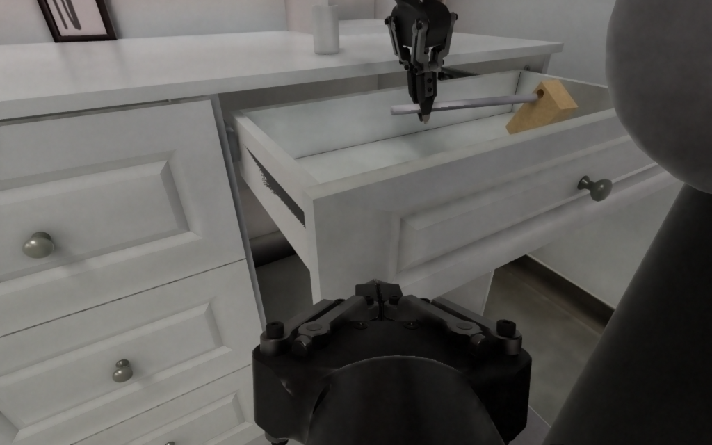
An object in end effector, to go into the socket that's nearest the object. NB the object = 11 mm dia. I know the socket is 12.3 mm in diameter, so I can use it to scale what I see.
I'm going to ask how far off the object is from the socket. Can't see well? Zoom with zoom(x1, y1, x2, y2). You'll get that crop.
zoom(480, 40, 580, 140)
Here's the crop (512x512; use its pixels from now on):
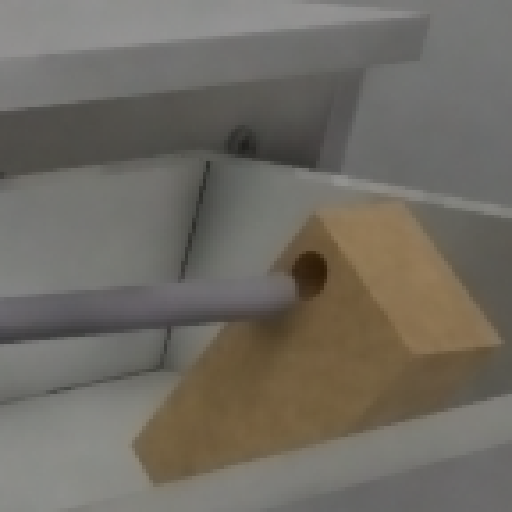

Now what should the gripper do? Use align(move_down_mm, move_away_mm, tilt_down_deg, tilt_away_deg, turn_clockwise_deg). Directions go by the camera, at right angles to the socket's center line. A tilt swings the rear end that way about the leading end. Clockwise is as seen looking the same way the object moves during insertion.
align(-4.2, -1.6, 1, 0, 0)

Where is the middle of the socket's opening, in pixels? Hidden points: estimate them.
(308, 275)

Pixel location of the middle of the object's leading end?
(284, 295)

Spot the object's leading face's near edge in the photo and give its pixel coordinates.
(300, 293)

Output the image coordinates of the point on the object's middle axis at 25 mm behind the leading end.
(208, 301)

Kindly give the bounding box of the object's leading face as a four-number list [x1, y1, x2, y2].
[268, 273, 300, 316]

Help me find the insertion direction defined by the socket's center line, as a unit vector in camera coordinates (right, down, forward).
[0.94, -0.19, 0.28]

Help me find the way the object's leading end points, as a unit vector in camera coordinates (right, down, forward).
[0.94, -0.18, 0.29]

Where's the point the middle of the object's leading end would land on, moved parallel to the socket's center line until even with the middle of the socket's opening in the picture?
(303, 292)
